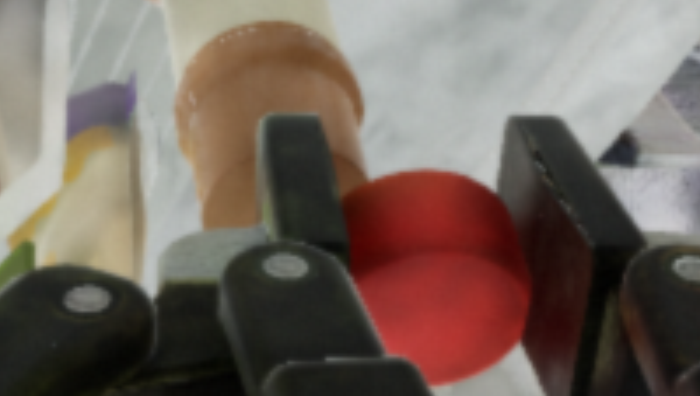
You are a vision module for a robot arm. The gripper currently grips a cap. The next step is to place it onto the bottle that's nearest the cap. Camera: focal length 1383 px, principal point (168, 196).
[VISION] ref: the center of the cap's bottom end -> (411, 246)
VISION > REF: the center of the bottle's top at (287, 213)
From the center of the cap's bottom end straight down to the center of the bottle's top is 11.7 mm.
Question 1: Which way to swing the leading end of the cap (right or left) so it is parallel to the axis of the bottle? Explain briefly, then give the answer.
Leading end at (411, 246)
10 mm back along its center line: (421, 307)
If it were straight, that would be at (427, 306)
The difference has a component of 6.1 px left
At about 8.75 px/mm, that's 6.1 / 8.75 = 0.7 mm
Its tail end leans asin(0.7 / 10) = 4° that way, so its leading end points right
Final answer: Left
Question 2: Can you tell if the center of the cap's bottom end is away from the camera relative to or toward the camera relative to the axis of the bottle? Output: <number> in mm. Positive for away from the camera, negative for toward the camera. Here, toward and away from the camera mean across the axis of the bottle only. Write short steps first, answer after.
Leading end at (411, 246), bottle at (287, 213)
Gap along the axis ≈ 11.7 mm
Pushed straight on, it lands at (394, 181)
Its miss has a component of 8.1 px toward the camera
Scale that way ≈ 5.66 px/mm
Offset = 8.1 / 5.66 = 1.4 mm
Final answer: -1.4
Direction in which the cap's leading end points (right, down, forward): [0.01, -0.68, 0.73]
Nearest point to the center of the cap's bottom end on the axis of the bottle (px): (299, 278)
